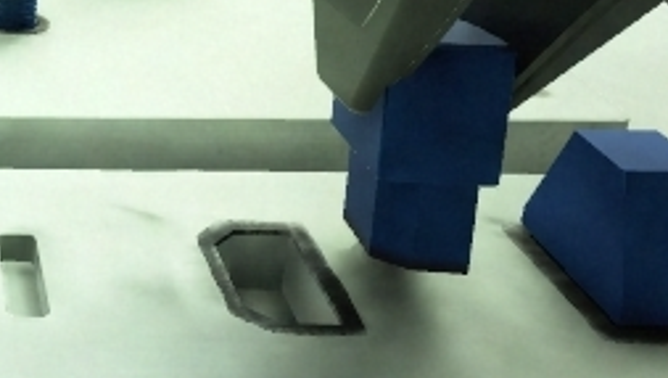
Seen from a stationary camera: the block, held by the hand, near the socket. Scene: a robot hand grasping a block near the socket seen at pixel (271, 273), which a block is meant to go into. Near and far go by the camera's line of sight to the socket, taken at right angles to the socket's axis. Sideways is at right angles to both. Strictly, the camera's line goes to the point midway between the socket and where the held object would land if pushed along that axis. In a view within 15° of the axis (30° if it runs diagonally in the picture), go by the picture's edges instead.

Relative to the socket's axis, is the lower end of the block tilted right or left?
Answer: right
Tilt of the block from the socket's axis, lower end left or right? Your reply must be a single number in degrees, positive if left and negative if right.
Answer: -3
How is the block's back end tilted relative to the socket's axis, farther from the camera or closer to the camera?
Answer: farther
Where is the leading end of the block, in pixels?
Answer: (397, 239)
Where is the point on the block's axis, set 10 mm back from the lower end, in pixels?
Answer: (407, 155)
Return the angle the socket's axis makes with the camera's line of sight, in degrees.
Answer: 58
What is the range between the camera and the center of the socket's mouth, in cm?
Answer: 14.7 cm
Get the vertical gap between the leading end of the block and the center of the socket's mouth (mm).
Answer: 4.8
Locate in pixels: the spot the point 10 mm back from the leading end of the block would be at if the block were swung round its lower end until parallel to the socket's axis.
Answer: (412, 161)
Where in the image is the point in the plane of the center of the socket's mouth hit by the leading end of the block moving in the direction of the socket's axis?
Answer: (390, 274)
